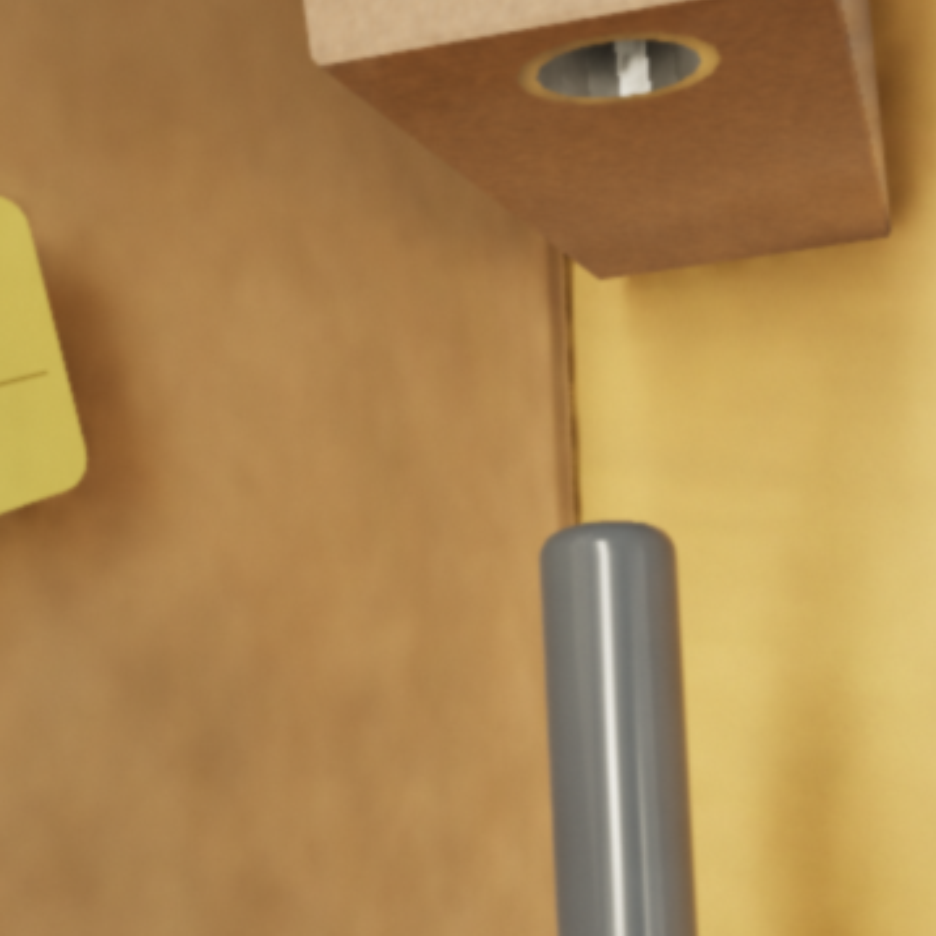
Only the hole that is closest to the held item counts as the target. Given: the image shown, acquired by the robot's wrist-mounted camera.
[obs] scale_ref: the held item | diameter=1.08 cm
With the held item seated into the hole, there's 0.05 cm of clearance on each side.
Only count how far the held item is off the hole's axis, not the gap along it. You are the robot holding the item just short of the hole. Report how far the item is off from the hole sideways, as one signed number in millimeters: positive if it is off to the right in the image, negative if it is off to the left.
-5 mm
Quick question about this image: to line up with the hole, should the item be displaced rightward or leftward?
It should be displaced rightward.
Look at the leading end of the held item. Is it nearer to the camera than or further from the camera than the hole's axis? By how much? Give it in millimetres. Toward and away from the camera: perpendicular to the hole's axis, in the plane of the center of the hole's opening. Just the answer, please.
further, 7 mm
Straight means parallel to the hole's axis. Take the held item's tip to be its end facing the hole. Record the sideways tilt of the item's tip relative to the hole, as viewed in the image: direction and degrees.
Right, 3.3°
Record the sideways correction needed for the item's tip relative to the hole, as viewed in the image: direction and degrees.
Left, 3.3°
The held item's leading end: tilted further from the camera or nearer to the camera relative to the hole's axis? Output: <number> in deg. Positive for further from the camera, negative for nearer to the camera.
11.4
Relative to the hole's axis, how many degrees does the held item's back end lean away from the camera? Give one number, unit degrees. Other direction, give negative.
-11.4
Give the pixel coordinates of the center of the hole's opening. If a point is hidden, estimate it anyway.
(618, 70)
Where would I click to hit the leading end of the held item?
(607, 532)
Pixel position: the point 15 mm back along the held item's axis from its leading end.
(617, 721)
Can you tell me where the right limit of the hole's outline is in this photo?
(702, 61)
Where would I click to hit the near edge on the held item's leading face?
(604, 515)
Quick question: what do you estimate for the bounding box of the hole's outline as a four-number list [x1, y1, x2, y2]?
[537, 39, 700, 97]
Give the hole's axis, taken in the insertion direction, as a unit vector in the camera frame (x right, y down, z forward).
[-0.11, -0.99, -0.10]
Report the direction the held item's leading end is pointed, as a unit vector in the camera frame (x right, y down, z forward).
[-0.06, -0.99, 0.10]
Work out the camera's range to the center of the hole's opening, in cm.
12.3 cm
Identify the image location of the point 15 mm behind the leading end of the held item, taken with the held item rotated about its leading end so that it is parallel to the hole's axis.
(629, 720)
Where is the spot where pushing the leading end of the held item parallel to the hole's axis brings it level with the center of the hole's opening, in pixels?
(557, 106)
